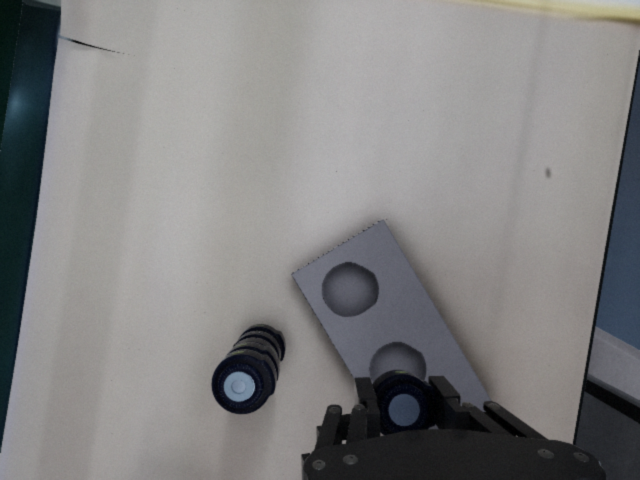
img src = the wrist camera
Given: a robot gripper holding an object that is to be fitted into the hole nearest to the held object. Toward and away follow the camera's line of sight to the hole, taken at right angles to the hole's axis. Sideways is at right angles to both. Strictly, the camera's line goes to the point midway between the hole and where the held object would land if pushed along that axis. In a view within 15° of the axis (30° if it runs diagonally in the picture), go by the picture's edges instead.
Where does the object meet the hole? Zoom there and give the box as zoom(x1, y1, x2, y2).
zoom(310, 320, 470, 480)
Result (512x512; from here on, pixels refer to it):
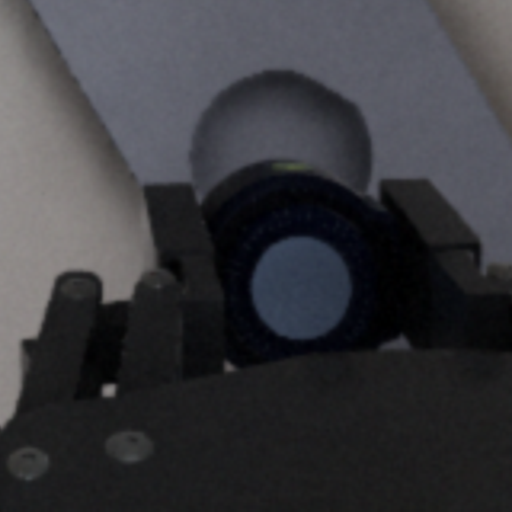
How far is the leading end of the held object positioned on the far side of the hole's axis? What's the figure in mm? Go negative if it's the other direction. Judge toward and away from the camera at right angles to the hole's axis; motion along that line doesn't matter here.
-12
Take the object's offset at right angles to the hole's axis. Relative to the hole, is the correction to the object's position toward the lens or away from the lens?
Away from the lens
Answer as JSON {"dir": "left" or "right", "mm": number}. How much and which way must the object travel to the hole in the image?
{"dir": "right", "mm": 7}
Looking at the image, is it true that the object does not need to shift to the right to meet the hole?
No
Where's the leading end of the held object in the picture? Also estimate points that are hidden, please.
(288, 258)
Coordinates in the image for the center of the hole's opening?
(281, 157)
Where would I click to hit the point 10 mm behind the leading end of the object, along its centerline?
(304, 282)
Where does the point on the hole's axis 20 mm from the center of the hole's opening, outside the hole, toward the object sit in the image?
(303, 194)
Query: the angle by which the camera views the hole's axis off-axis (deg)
21
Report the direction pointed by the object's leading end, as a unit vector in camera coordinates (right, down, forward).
[-0.02, 0.07, 1.00]
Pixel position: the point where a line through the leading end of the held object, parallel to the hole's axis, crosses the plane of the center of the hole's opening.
(221, 123)
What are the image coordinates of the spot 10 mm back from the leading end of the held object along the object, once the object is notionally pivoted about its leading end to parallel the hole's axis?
(302, 288)
